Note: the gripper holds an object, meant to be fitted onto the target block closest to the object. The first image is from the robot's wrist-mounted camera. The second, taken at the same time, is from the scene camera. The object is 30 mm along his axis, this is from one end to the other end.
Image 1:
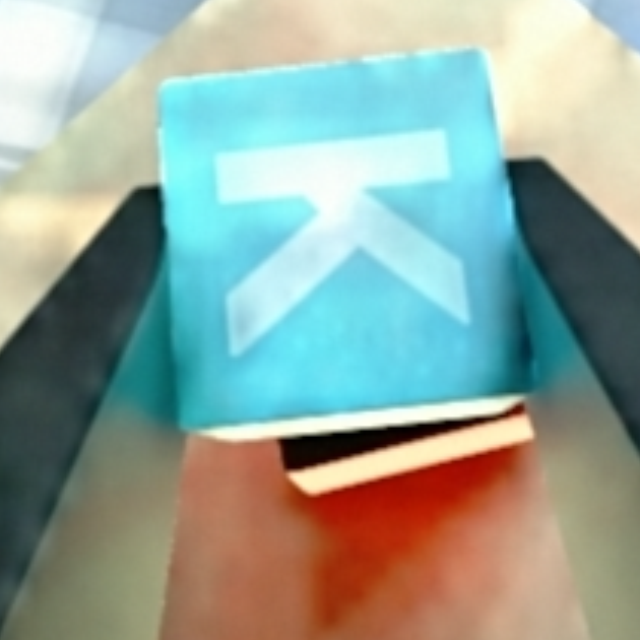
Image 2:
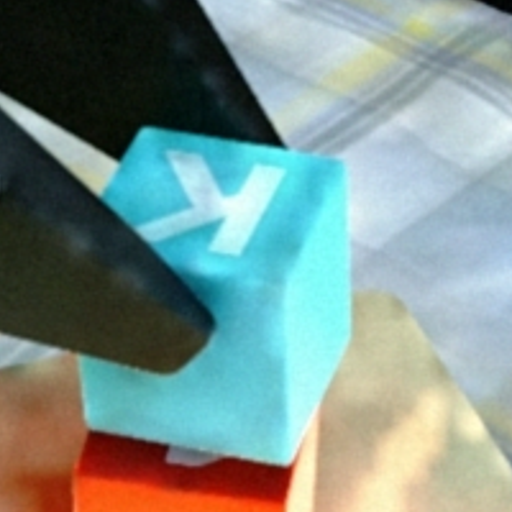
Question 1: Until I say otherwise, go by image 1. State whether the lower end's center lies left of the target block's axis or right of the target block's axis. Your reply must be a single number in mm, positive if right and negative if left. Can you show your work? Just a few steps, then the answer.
Lower end at [349, 280], target block at [387, 301]
Gap along the axis ≈ 4.0 mm
Pushed straight on, it lands at [351, 288]
Its miss has a component of 35.7 px left
Scale that way ≈ 9.32 px/mm
Offset = 35.7 / 9.32 = 3.8 mm
=> -3.8
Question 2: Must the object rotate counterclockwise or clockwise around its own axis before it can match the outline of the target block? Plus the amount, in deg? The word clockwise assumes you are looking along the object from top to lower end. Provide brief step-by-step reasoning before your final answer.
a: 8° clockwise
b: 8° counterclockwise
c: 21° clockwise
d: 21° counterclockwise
Across its lower end, its midline runs from [213, 295] to [487, 266]
Matched to the target block, that would run from [215, 314] to [483, 246]
So it's rolled about 8° clockwise
=> b
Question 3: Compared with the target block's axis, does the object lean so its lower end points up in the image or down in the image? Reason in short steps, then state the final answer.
Lower end at [349, 280]
30 mm back along its center line: [338, 229]
If it were straight, that would be at [333, 203]
The difference has a component of 26.0 px down in the image
At about 11.79 px/mm, that's 26.0 / 11.79 = 2.2 mm
Its top leans asin(2.2 / 30) = 4° that way, so its lower end points up in the image
=> up
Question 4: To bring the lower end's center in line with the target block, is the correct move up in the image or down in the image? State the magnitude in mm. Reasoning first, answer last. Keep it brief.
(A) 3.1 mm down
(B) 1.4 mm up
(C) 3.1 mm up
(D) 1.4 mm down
Lower end at [349, 280], target block at [387, 301]
Gap along the axis ≈ 4.0 mm
Pushed straight on, it lands at [351, 288]
Its miss has a component of 12.9 px up in the image
Scale that way ≈ 9.38 px/mm
Offset = 12.9 / 9.38 = 1.4 mm
=> D
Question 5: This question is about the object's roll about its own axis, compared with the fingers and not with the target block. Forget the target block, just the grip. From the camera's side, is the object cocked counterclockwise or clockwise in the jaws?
counterclockwise
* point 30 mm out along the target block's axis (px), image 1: [381, 230]
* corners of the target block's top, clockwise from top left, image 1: [224, 204], [482, 139], [564, 406], [283, 479]
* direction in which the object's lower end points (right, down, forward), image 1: [0.05, 0.35, 0.93]
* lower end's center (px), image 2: [221, 382]
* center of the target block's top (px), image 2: [200, 417]
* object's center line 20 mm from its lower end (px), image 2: [213, 266]
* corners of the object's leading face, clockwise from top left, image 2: [157, 302], [352, 336], [290, 469], [84, 430]
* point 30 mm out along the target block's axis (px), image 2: [203, 245]
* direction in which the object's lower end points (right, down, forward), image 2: [0.00, 0.73, 0.69]
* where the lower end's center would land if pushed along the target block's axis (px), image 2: [220, 404]
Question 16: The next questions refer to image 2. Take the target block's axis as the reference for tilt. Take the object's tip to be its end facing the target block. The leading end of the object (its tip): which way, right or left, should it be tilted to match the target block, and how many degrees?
Left, 4°
